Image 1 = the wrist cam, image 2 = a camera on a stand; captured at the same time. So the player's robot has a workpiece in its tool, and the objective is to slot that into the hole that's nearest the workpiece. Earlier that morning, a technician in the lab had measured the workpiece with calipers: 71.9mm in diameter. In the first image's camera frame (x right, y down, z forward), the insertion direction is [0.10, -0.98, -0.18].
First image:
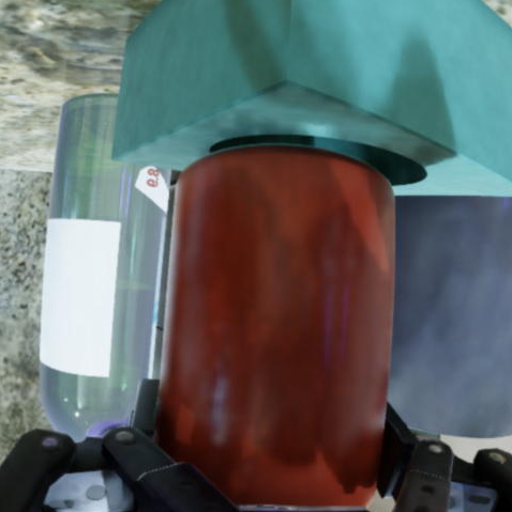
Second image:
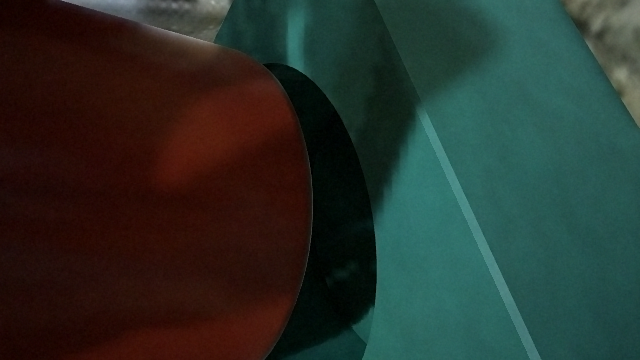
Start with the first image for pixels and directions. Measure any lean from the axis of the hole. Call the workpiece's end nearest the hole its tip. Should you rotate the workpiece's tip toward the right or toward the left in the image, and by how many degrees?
Toward the right, 3.6°
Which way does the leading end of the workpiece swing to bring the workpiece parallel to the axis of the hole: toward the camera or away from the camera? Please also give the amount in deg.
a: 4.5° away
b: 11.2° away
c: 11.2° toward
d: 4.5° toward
c
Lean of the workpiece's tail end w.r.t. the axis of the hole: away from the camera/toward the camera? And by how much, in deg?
toward, 11.2°
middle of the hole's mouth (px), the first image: (318, 164)
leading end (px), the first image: (285, 183)
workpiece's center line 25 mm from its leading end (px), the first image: (282, 256)
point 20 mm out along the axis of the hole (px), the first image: (312, 222)
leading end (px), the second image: (214, 216)
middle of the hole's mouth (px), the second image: (268, 235)
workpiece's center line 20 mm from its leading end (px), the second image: (127, 211)
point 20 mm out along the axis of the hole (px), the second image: (178, 247)
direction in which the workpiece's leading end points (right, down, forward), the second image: [0.74, 0.09, 0.66]
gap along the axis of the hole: 8.0 mm
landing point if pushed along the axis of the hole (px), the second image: (247, 213)
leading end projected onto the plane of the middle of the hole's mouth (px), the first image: (287, 160)
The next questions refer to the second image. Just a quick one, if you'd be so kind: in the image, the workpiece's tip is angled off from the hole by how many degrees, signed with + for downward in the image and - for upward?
+7.7°
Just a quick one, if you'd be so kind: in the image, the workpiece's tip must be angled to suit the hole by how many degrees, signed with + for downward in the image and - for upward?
-7.7°
